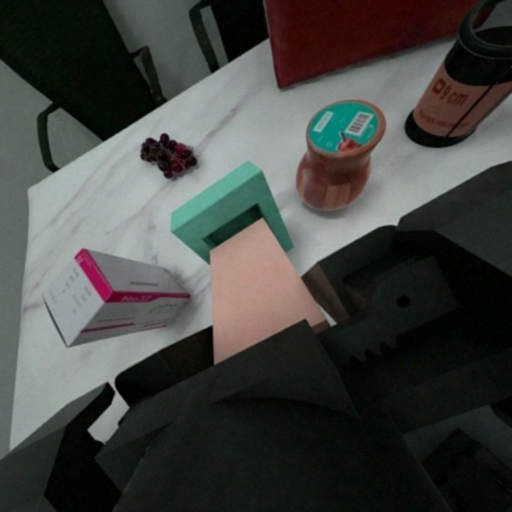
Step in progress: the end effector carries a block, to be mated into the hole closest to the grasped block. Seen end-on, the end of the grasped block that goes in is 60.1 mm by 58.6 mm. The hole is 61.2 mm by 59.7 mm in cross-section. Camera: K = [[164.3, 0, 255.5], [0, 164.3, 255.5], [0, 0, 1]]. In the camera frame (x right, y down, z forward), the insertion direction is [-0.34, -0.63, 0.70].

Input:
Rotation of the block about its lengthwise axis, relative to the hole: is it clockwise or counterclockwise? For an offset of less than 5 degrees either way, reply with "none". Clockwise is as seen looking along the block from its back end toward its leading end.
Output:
none
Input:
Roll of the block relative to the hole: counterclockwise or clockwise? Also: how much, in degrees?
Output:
2 degrees counterclockwise
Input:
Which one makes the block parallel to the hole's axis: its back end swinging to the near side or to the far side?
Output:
far side
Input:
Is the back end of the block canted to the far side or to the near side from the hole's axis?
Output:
near side
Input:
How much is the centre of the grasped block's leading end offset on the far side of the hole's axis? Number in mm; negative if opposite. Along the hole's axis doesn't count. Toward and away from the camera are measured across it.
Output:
12
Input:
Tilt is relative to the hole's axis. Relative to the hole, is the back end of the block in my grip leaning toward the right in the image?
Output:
No
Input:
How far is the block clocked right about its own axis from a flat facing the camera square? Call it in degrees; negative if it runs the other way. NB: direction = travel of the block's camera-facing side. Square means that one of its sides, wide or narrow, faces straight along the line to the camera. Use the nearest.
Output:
-15
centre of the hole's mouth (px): (245, 241)
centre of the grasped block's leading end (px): (250, 253)
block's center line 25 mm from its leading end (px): (256, 269)
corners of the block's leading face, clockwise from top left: (209, 251), (262, 216), (286, 255), (241, 281)
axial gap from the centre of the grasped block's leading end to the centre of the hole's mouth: 7 mm
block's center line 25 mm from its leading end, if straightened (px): (259, 269)
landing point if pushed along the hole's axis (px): (248, 249)
